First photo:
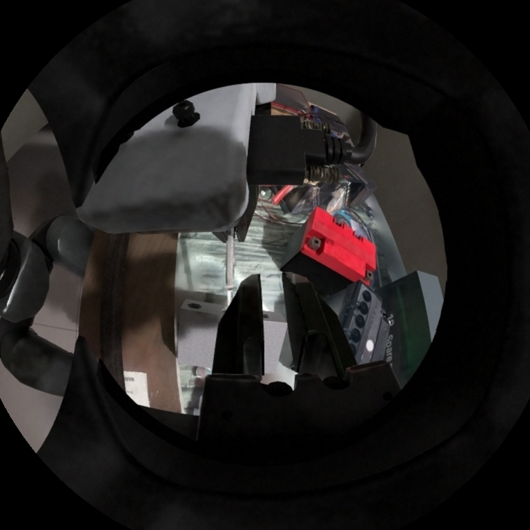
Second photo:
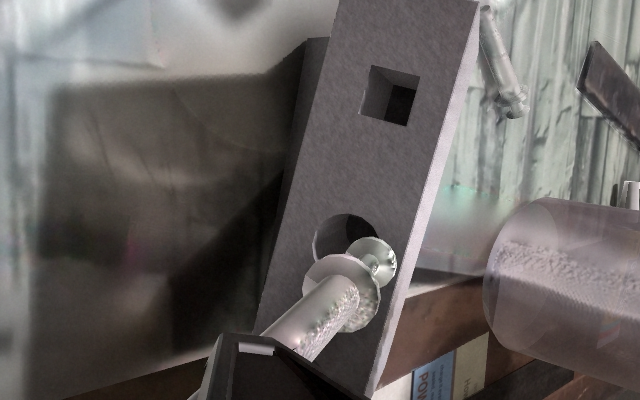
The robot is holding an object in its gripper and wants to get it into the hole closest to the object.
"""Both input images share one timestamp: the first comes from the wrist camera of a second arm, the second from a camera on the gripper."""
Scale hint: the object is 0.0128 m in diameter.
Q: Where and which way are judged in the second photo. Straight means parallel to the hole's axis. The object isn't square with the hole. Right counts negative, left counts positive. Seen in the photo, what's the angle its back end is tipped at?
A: 6°
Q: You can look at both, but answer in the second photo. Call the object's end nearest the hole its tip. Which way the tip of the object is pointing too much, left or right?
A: It points too much to the right.
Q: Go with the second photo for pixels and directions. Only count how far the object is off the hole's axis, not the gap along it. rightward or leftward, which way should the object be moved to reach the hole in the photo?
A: leftward
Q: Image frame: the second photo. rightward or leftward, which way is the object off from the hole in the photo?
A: rightward
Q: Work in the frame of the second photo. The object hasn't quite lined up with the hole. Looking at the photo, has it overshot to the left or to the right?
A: It has overshot to the right.
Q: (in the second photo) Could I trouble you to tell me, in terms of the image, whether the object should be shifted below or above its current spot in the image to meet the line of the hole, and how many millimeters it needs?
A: Above, 1.6 mm
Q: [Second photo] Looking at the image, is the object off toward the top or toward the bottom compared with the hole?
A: It's off toward the bottom of the image.
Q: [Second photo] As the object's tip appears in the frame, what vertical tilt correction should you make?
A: Tip tilted down
